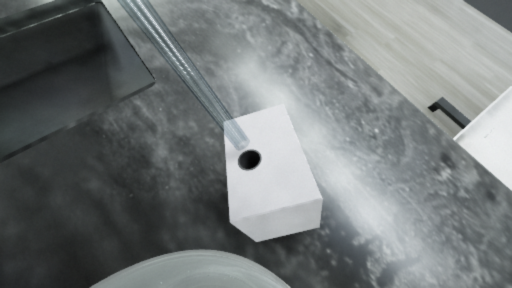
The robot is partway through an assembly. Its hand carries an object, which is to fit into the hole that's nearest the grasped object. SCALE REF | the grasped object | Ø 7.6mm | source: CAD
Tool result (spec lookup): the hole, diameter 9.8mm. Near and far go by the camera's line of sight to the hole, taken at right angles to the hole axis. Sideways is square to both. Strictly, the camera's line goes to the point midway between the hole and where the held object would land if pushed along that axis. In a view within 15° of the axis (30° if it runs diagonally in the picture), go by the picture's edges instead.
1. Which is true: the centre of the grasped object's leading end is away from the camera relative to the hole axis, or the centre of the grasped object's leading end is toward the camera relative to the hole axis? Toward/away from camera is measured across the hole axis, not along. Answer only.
Away
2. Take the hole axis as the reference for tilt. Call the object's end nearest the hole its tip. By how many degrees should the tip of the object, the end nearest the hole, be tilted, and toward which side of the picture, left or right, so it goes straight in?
9° to the left
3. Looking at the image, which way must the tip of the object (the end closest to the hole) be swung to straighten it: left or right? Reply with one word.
left
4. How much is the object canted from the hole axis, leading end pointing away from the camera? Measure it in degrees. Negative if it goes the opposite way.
-21
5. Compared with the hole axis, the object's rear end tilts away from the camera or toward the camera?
Away
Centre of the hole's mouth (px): (249, 159)
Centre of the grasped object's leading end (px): (243, 145)
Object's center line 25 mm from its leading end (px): (209, 100)
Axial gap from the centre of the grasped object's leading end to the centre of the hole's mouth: 3.8 mm
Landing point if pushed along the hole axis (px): (245, 149)
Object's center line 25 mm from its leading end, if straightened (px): (222, 104)
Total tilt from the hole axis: 23 degrees
